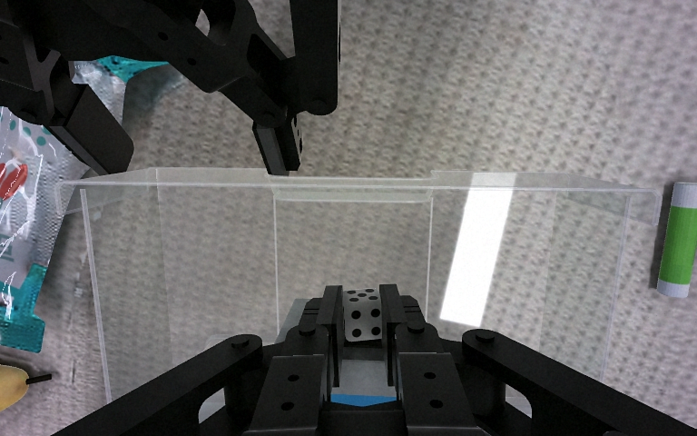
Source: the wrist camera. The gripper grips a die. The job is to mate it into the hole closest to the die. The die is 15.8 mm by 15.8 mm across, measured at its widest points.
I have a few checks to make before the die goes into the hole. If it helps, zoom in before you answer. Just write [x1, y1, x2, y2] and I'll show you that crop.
[300, 250, 440, 390]
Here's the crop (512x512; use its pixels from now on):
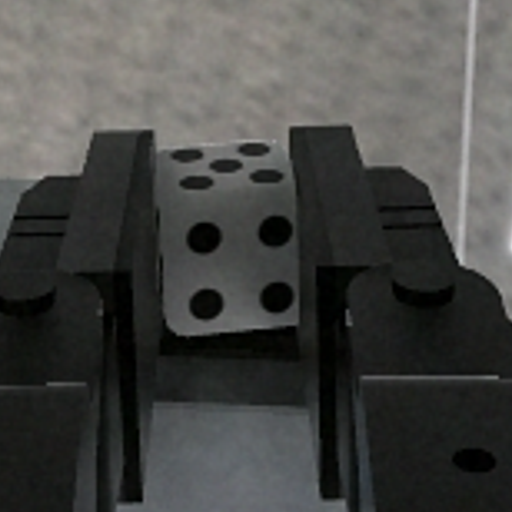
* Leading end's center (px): [230, 300]
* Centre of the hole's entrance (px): [244, 304]
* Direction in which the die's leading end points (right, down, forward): [0.04, 0.98, 0.21]
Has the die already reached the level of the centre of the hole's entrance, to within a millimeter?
No
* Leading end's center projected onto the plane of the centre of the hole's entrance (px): [229, 337]
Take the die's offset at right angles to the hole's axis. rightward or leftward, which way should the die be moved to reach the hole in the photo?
rightward
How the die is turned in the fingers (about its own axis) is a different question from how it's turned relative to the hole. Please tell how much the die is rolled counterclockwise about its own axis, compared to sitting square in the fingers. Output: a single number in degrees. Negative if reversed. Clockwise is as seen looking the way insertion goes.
9
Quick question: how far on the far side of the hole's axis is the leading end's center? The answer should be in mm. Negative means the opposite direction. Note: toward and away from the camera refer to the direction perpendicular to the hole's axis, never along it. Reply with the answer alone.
-8
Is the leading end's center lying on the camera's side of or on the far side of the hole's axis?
Camera's side
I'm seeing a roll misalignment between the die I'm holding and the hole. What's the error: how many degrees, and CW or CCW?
10° CCW
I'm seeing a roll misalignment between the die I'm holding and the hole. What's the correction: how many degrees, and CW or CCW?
10° CW
